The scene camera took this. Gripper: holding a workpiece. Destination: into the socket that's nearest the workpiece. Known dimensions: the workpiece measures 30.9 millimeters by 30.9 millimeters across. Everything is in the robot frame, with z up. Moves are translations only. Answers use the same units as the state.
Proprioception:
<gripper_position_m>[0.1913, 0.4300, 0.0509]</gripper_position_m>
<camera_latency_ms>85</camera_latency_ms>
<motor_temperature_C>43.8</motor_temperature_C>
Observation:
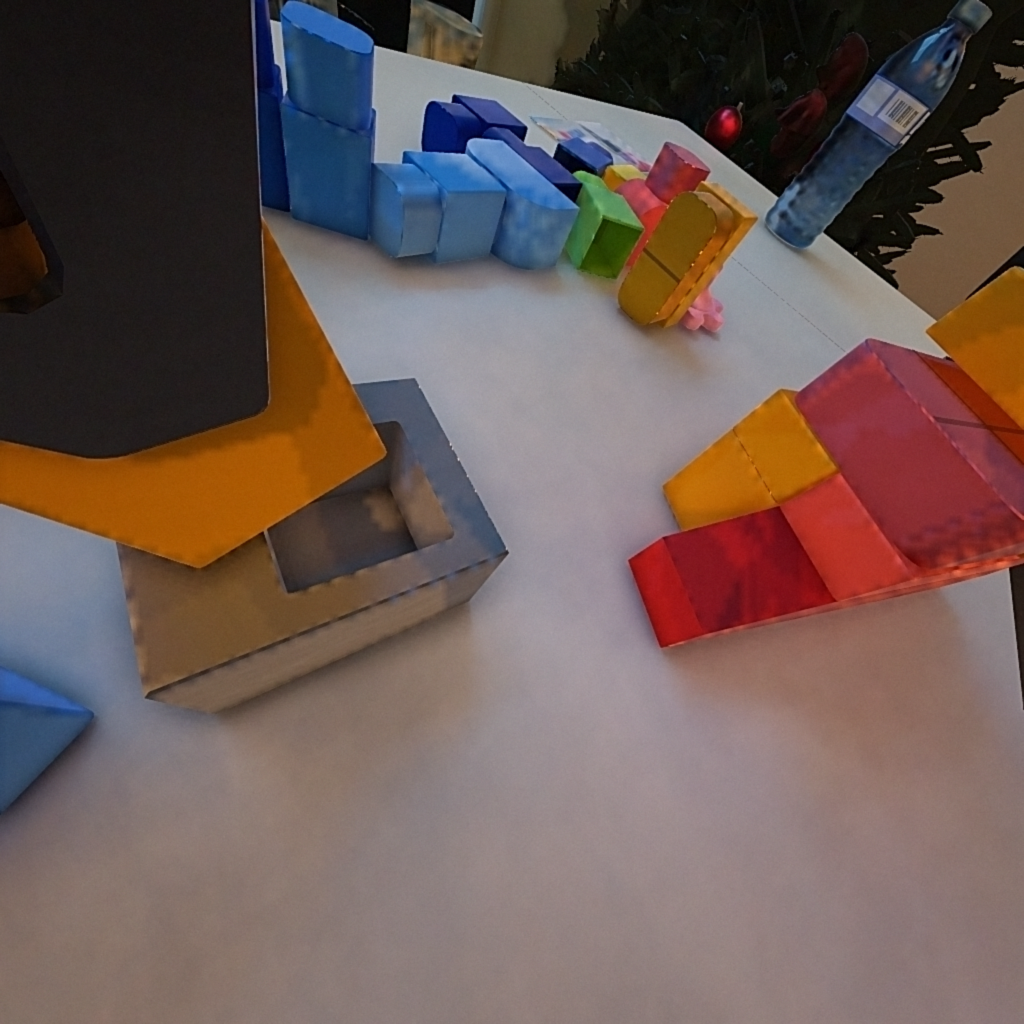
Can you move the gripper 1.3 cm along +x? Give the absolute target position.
[0.2043, 0.4300, 0.0509]
